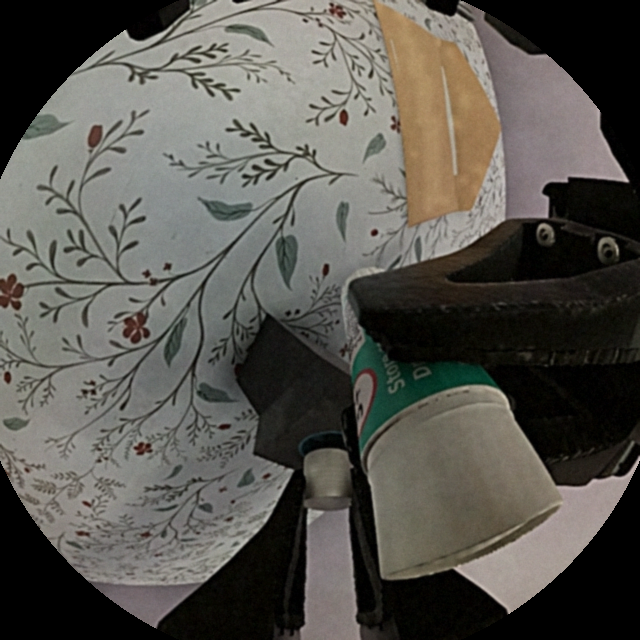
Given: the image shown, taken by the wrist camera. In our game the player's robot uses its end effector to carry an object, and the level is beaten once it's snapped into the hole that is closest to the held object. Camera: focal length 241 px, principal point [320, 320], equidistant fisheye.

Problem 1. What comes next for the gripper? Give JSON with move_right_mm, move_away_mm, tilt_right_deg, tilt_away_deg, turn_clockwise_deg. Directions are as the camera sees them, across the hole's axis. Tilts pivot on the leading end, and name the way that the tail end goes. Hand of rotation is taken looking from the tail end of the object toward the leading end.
{"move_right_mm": 0.3, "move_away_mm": 1.8, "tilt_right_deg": 4, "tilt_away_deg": -1, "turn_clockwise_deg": 0}
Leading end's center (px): [328, 459]
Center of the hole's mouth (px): [328, 448]
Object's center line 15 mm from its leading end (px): [329, 492]
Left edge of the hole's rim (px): [301, 450]
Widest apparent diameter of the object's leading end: 48 px
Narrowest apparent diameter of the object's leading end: 22 px
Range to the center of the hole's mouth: 11.0 cm
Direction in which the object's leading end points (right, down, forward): [0.01, -0.47, 0.88]

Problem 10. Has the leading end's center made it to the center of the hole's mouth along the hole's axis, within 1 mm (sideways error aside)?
No
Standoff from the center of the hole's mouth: 7.1 mm
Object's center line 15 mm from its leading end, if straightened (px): [331, 491]
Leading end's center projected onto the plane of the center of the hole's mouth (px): [327, 446]
